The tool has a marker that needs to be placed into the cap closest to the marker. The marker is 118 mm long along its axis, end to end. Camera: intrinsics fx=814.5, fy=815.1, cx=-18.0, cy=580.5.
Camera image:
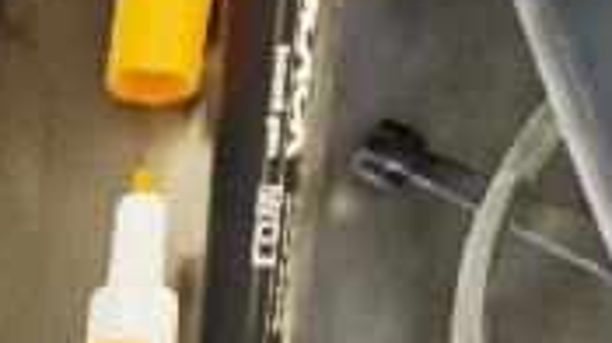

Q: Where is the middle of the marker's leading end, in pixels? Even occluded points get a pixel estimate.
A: [145, 170]
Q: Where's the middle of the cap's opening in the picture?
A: [151, 86]
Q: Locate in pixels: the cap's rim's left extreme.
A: [115, 84]
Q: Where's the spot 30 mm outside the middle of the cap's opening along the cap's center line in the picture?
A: [129, 247]
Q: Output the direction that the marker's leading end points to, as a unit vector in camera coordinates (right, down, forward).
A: [0.09, -1.00, 0.02]
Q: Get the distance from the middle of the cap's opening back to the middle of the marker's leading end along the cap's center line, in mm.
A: 16.6
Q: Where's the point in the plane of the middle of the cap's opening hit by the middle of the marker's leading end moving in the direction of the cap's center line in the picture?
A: [158, 77]
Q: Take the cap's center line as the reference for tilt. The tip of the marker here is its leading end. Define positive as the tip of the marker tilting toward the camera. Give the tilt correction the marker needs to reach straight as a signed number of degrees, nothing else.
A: 13.0
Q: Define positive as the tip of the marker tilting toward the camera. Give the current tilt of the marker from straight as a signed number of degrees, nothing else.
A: -13.0
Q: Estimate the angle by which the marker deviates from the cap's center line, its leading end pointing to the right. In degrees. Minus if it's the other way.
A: -3.0
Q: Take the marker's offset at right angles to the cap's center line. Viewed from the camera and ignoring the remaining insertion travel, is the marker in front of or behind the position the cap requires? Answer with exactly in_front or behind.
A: in_front
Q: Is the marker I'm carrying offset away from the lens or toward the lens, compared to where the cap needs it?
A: It's offset toward the lens.
